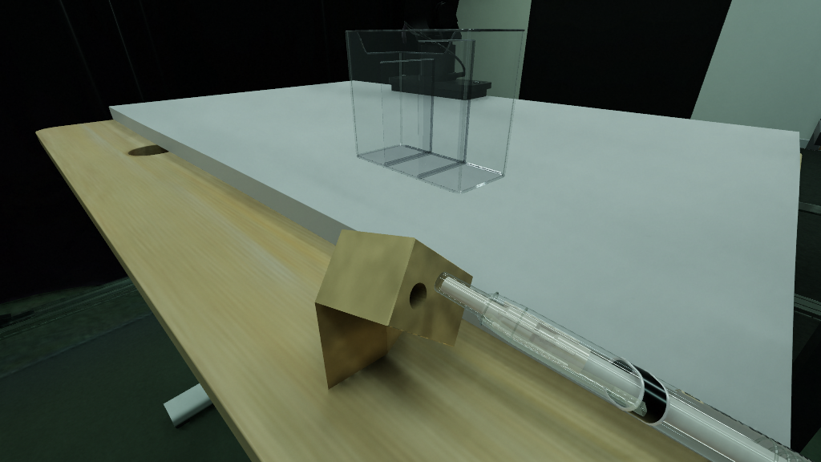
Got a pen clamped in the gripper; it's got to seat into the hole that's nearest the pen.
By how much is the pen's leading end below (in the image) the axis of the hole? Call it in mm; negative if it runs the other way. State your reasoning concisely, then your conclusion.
Leading end at (438, 280), hole at (418, 296)
Gap along the axis ≈ 2.8 mm
Pushed straight in, it lands at (431, 278)
Its miss has a component of 19.9 px up in the image
Scale that way ≈ 3.33 px/mm
Offset = 19.9 / 3.33 = 6.0 mm
Final answer: -6.0
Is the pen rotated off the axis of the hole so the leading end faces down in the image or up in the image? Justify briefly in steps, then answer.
Leading end at (438, 280)
50 mm back along its center line: (607, 374)
If it were straight, that would be at (625, 317)
The difference has a component of 63.0 px down in the image
At about 4.33 px/mm, that's 63.0 / 4.33 = 14.5 mm
Its tail end leans asin(14.5 / 50) = 17° that way, so its leading end points up in the image
Final answer: up
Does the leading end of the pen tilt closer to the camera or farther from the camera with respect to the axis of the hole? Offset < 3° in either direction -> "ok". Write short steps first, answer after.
If it were straight, the pen would be seen about 56° from end-on
It's seen about 74° from end-on
Its tail end leans 74 - 56 = 18° farther from the camera, so its leading end points closer to the camera
Final answer: closer
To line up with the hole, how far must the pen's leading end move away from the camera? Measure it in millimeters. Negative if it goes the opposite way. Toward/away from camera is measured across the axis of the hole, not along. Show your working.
Leading end at (438, 280), hole at (418, 296)
Gap along the axis ≈ 2.8 mm
Pushed straight in, it lands at (431, 278)
Its miss has a component of 9.1 px farther from the camera
Scale that way ≈ 1.93 px/mm
Offset = 9.1 / 1.93 = 4.7 mm
Final answer: -4.7
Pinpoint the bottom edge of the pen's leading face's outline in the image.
(433, 290)
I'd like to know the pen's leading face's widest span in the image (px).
22
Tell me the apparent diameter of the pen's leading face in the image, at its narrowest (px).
6
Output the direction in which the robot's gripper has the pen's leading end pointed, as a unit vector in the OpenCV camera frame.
[-0.82, -0.42, 0.39]
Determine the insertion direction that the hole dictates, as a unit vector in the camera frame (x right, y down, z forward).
[-0.77, -0.08, 0.63]
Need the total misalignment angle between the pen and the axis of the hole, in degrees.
24
